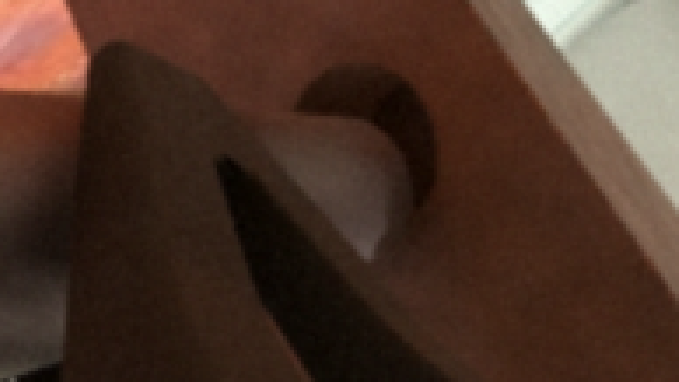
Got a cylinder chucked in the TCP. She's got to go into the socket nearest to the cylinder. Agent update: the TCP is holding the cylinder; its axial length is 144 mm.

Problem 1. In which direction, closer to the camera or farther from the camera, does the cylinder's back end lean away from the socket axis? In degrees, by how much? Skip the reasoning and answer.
Closer, 3.2°
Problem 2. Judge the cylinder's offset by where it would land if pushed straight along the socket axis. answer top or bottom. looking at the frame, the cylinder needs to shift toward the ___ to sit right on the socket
top
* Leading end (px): (346, 188)
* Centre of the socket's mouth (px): (359, 147)
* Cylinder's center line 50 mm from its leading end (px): (182, 207)
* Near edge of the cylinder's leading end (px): (411, 182)
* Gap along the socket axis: 4 mm
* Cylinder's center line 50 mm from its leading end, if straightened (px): (161, 216)
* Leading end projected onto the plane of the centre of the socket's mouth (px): (356, 187)
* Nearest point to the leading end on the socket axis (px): (349, 147)
